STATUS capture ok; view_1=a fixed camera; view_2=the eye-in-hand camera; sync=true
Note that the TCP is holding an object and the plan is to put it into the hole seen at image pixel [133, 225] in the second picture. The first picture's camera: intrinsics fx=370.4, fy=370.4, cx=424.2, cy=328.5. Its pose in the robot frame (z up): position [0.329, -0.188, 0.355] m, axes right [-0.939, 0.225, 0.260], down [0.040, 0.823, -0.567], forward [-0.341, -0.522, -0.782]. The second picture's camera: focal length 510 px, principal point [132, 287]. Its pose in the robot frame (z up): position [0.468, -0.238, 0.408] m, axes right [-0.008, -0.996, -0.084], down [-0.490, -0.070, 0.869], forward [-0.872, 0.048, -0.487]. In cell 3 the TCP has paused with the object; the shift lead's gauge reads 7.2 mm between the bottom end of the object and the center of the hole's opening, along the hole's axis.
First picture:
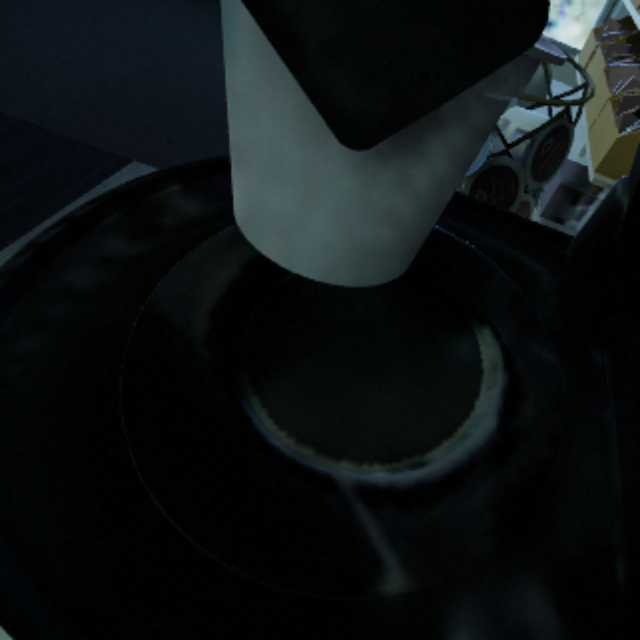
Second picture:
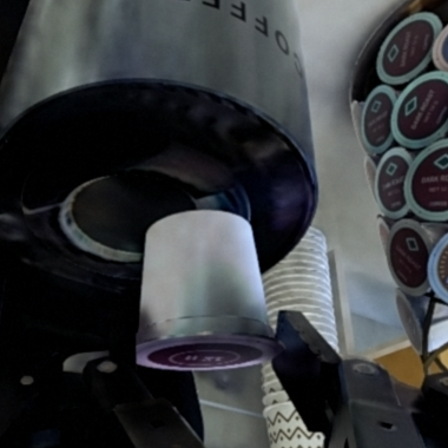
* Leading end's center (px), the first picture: [331, 227]
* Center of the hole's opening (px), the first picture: [377, 336]
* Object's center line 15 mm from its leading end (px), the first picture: [348, 161]
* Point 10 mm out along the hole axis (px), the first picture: [385, 306]
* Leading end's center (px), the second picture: [197, 233]
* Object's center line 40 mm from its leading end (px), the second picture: [204, 343]
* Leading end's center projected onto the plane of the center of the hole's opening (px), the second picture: [198, 217]
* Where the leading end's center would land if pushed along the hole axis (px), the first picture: [329, 252]
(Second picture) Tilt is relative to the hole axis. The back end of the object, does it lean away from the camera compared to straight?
Yes
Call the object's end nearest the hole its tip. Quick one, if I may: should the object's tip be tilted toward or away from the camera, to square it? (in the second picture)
Away
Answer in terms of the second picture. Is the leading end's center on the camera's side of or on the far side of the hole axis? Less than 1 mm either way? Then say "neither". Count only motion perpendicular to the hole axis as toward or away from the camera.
Camera's side
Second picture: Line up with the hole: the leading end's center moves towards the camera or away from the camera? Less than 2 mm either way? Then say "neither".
Away
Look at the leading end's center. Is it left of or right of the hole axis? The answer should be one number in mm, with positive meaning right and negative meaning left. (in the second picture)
23.5
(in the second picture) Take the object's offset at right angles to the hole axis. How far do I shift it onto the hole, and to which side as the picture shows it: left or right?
23.5 mm to the left
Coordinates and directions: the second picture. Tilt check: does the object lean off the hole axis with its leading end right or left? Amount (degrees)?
Left, 5.0 deg
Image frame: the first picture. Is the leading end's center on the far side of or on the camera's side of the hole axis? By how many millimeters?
Far side, 21.0 mm
